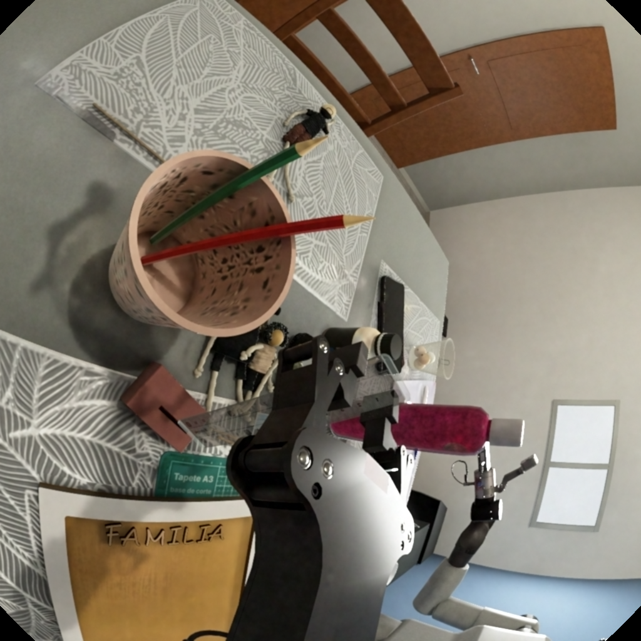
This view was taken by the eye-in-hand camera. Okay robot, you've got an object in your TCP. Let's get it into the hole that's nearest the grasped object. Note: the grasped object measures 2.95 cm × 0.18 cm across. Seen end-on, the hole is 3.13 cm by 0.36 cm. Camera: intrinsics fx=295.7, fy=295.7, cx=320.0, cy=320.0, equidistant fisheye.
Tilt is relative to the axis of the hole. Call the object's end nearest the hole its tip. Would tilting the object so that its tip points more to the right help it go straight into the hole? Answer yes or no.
yes
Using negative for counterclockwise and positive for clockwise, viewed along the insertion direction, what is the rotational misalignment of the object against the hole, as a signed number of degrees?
+8°
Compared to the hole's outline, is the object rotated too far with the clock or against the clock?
with
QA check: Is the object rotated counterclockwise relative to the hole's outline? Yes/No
No
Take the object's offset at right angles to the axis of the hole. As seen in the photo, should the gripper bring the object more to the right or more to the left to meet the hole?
It should bring it more to the left.
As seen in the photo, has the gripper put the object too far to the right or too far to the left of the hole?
It has put it too far to the right.
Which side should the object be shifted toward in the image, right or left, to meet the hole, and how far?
Left, 11 mm
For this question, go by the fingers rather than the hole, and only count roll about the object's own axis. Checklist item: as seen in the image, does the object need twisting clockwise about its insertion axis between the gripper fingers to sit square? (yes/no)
No
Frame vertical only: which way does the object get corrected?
Toward the top
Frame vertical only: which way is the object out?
Toward the bottom
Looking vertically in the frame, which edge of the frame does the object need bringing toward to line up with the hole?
The top edge
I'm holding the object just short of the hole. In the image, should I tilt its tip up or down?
Up
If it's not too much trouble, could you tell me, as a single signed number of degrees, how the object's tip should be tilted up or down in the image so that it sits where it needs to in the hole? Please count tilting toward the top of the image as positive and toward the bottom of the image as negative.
+21°
